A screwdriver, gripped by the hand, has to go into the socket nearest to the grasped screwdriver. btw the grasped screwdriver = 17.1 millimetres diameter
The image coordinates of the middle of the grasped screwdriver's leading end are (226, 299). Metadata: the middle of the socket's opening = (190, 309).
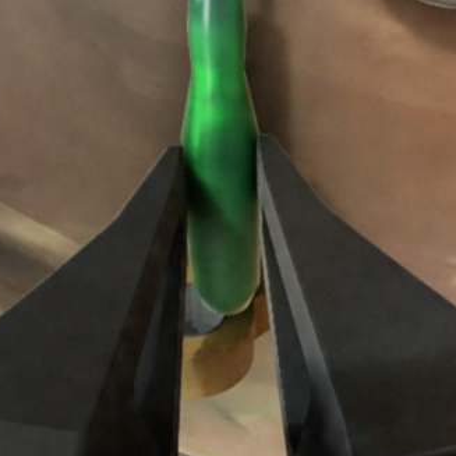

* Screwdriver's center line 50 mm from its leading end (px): (220, 145)
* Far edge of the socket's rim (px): (190, 284)
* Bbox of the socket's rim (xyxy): [156, 285, 224, 334]
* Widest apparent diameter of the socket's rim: 68 px
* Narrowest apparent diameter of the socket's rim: 49 px
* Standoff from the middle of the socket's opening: 1.3 mm
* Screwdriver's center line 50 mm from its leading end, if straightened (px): (224, 146)
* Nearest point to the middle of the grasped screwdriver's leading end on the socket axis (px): (190, 306)
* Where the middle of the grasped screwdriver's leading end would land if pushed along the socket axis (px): (226, 302)
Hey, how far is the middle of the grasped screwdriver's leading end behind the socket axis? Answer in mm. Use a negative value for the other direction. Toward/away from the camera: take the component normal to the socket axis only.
1.9
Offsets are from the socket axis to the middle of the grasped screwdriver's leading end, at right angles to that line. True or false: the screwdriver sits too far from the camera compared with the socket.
True
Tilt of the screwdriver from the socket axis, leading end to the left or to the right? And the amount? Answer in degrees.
Right, 1.0 deg
